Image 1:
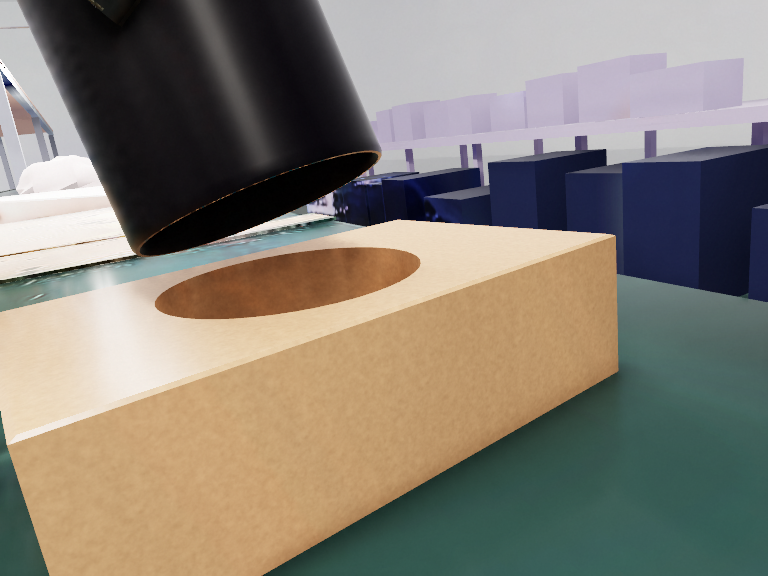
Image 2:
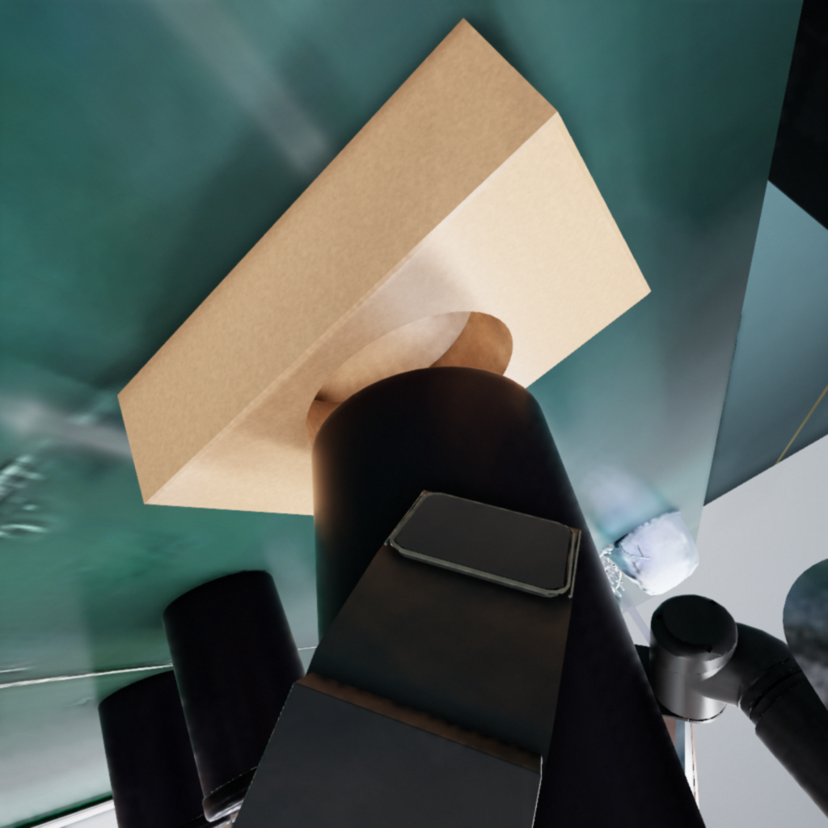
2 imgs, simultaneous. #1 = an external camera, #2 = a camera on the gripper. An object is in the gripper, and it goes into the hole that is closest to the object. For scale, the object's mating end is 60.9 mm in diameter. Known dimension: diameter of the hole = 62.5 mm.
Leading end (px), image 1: [264, 206]
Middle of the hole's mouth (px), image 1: [291, 276]
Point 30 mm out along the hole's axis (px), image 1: [269, 149]
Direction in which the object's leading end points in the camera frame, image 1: [0.40, 0.92, 0.06]
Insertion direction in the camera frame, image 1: [0.12, 0.96, 0.26]
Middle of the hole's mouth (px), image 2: [413, 394]
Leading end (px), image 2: [429, 448]
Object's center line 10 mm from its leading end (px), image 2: [436, 480]
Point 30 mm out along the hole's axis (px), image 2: [464, 484]
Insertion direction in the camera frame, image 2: [-0.43, -0.78, 0.46]
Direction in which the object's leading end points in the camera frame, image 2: [-0.15, -0.75, 0.65]
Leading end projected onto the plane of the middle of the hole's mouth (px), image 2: [401, 398]
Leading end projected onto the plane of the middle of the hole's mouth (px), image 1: [276, 277]
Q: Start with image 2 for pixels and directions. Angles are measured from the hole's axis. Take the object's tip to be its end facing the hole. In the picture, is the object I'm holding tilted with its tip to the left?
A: No
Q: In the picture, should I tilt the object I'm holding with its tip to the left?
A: Yes
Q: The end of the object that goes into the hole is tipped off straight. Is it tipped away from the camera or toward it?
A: away
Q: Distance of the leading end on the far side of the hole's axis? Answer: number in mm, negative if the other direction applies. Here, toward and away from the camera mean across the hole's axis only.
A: -1.5
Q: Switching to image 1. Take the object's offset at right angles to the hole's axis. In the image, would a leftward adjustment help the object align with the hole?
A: No
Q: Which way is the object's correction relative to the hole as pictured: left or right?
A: Right
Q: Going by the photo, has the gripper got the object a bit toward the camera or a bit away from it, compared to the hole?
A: A bit away from the camera, 1.3 mm.
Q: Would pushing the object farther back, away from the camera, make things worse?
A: Yes
